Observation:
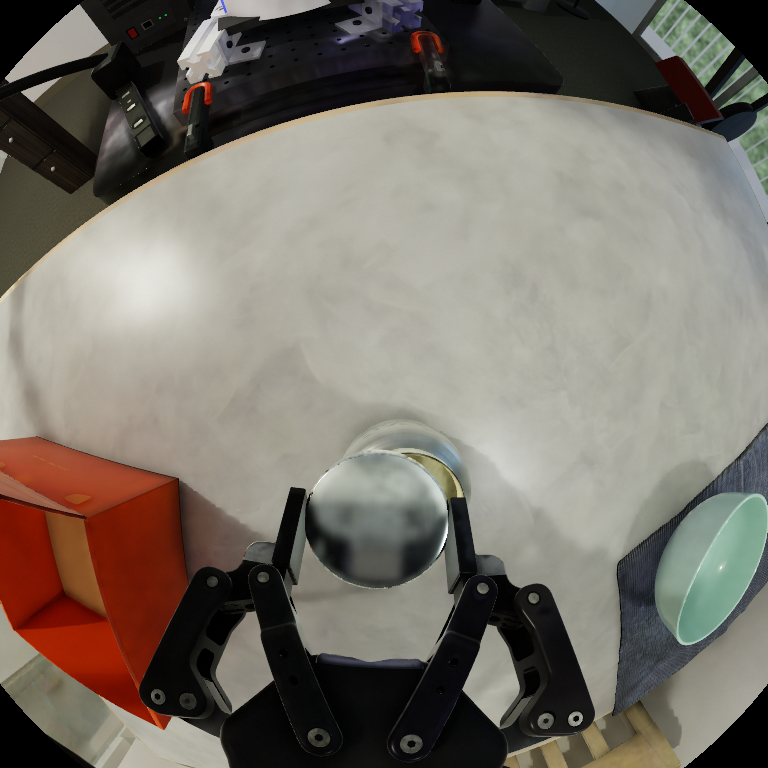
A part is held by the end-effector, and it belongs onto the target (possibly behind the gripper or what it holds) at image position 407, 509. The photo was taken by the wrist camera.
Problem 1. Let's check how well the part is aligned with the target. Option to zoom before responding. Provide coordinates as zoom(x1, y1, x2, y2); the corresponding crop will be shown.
zoom(220, 380, 480, 640)
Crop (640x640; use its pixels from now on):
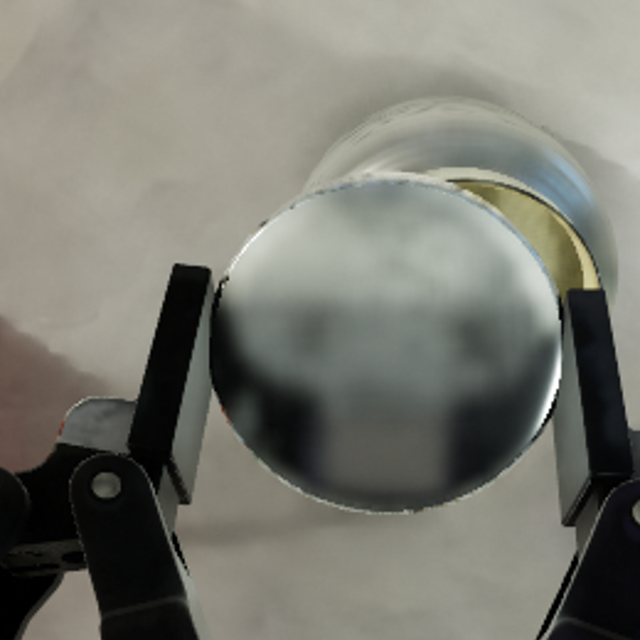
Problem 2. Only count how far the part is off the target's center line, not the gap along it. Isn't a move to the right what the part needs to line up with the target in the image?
Yes
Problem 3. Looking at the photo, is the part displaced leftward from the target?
Yes
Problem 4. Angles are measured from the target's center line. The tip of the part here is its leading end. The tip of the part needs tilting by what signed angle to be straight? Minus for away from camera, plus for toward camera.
+6.8°
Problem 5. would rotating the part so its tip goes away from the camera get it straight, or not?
no
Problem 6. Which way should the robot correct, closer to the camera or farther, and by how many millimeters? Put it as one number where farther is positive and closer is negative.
+2.1 mm
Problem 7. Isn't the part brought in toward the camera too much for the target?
Yes
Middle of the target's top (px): [461, 319]
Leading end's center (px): [387, 338]
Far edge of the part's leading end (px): [405, 488]
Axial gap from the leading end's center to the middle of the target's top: 11.2 mm
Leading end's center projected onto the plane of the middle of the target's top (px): [388, 317]
